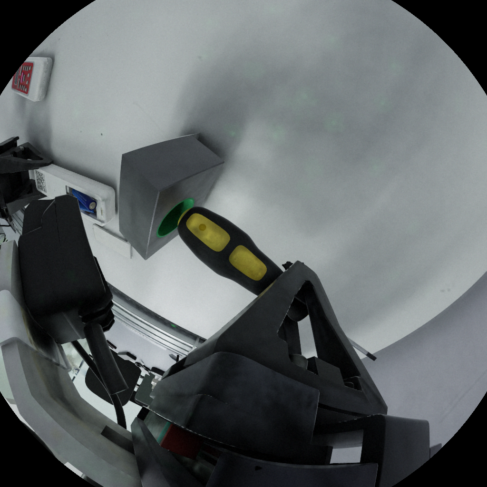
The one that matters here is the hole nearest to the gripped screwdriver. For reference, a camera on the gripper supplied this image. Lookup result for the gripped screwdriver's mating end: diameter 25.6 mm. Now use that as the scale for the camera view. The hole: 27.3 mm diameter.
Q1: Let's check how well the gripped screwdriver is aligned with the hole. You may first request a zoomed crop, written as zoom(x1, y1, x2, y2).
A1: zoom(110, 140, 300, 330)
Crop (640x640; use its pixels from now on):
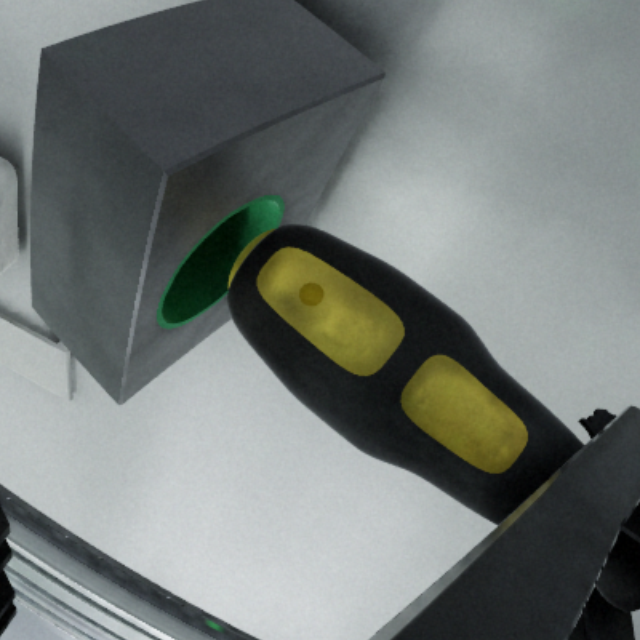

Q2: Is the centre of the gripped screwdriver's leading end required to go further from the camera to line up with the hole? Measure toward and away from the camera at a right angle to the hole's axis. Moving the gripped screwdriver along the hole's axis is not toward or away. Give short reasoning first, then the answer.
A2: Leading end at x=245, y=253, hole at x=222, y=263
Gap along the axis ≈ 3.6 mm
Pushed straight in, it lands at x=230, y=239
Its miss has a component of 10.2 px nearer to the camera
Scale that way ≈ 1.96 px/mm
Offset = 10.2 / 1.96 = 5.2 mm
Final answer: Yes

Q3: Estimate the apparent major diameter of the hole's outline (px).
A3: 162 px

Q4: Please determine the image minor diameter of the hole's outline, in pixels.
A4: 52 px

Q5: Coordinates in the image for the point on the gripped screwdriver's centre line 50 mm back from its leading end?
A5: x=495, y=448

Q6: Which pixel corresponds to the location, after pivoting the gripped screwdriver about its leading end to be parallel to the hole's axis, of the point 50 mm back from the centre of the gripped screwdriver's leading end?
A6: x=477, y=468

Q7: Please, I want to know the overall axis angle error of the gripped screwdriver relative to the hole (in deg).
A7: 5 degrees
